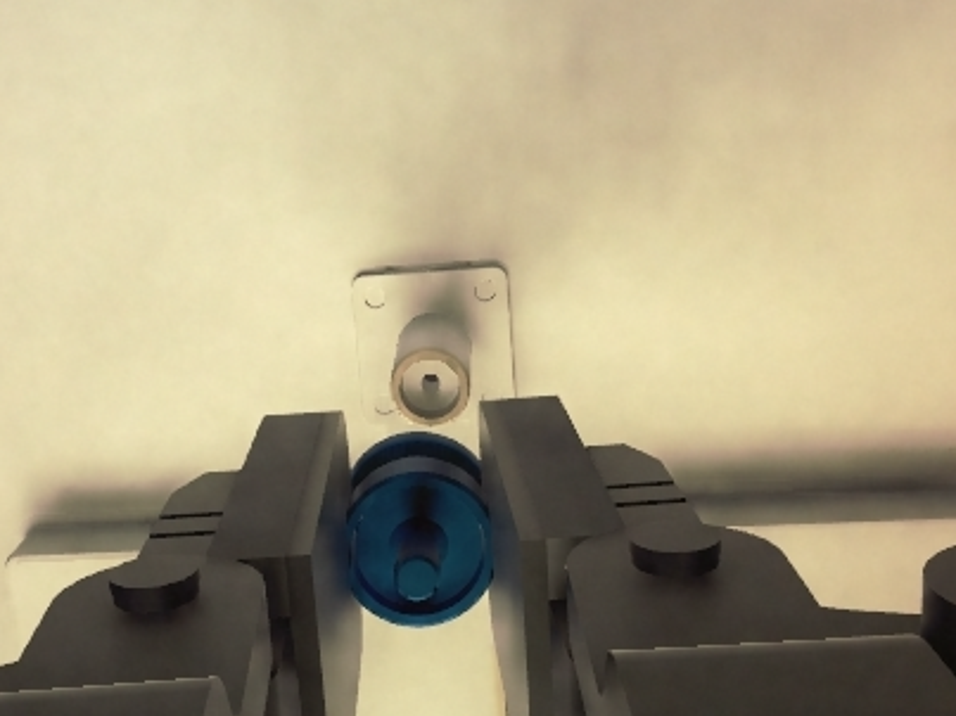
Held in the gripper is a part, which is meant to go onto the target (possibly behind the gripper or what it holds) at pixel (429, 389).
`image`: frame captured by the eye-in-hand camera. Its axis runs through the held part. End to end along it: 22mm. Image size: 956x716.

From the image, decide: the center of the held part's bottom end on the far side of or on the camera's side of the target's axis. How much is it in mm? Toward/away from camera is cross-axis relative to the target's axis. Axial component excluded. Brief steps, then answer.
Leading end at (419, 501), target at (429, 389)
Gap along the axis ≈ 13.0 mm
Pushed straight on, it lands at (426, 454)
Its miss has a component of 64.4 px away from the camera
Scale that way ≈ 9.35 px/mm
Offset = 64.4 / 9.35 = 6.9 mm
=> Far side, 6.9 mm

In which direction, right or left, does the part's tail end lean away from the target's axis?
Right

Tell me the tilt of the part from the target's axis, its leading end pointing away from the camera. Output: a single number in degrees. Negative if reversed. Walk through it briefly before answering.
If it were straight, the part would be seen about 22° from end-on
It's seen about 16° from end-on
Its tail end leans 22 - 16 = 6° towards the camera, so its leading end points away from the camera
=> 6

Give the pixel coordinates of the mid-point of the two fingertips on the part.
(419, 542)

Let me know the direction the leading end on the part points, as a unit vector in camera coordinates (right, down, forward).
[0.02, -0.21, 0.98]

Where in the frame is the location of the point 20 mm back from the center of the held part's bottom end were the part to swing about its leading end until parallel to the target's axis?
(404, 595)

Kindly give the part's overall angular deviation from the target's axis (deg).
7°
